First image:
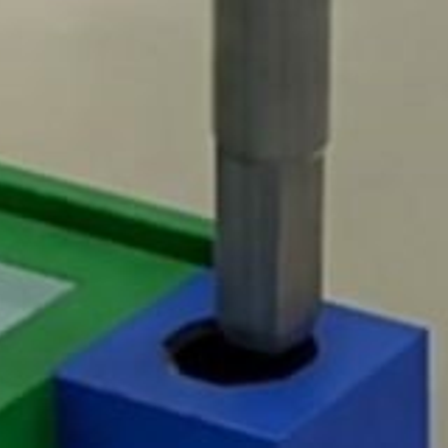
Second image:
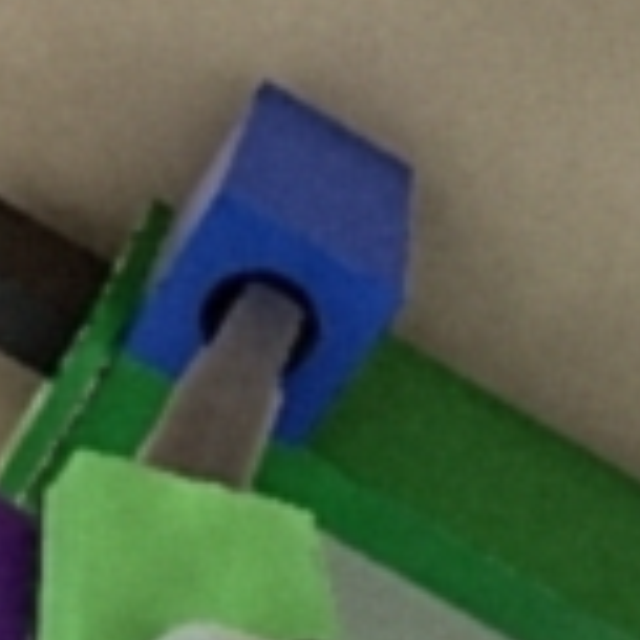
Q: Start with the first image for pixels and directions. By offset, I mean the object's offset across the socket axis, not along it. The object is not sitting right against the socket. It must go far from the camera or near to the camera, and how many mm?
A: Far from the camera, by 1 mm.
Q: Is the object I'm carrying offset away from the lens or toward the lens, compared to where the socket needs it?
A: It's offset toward the lens.
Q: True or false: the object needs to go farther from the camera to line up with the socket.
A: True
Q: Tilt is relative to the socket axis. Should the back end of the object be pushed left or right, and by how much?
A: Left, 1.9°
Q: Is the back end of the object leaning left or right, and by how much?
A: Right, 1.9°
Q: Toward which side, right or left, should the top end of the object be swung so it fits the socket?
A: left
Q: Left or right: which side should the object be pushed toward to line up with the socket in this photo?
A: left
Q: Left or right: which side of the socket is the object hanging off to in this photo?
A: right
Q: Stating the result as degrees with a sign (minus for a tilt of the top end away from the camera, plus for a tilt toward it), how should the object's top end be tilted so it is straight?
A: +3.9°
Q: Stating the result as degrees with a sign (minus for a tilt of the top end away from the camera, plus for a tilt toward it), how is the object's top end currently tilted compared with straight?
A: -3.9°
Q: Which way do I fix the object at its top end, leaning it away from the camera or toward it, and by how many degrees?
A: Toward the camera, 3.9°
